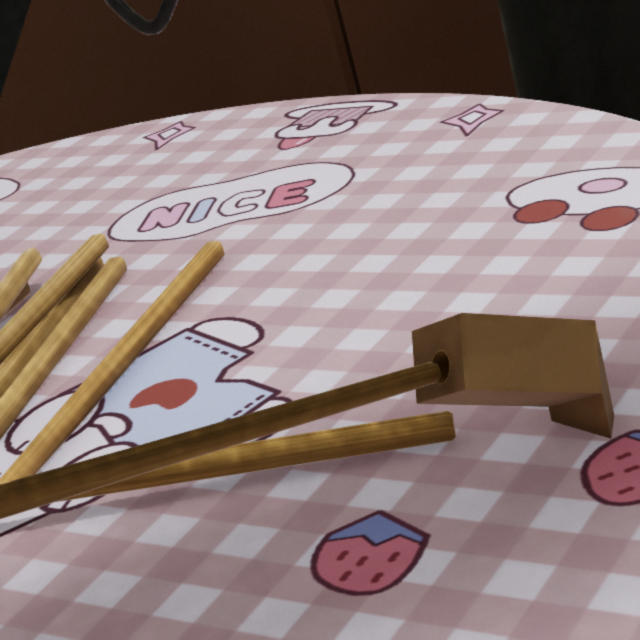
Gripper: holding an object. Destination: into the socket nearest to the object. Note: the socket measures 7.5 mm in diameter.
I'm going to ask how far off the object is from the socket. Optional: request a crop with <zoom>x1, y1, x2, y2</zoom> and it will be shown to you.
<zoom>320, 270, 480, 430</zoom>
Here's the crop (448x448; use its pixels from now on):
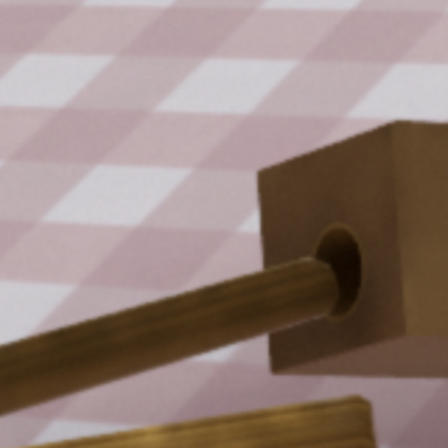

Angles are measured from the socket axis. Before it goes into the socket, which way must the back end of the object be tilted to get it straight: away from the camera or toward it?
The back end must be tilted 5° toward the camera.

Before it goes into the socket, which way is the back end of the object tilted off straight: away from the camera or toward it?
The back end is tilted 5° away from the camera.

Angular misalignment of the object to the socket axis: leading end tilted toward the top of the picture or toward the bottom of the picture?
up

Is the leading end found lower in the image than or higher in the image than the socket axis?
lower

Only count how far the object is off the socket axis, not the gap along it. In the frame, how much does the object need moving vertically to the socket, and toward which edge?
1.0 mm, toward the top edge

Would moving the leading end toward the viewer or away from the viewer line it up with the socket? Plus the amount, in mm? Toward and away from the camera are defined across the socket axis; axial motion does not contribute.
away, 1.6 mm

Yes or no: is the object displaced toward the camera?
Yes

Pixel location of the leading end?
(327, 283)

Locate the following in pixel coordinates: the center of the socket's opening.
(337, 272)

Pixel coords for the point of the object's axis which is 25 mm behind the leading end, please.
(63, 362)

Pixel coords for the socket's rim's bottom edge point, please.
(335, 317)

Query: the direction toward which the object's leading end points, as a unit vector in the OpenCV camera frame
[0.89, -0.24, 0.39]

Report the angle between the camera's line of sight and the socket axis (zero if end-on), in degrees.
57°

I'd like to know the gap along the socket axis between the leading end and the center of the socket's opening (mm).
2.0 mm

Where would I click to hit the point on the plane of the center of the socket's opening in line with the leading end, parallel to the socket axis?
(347, 283)
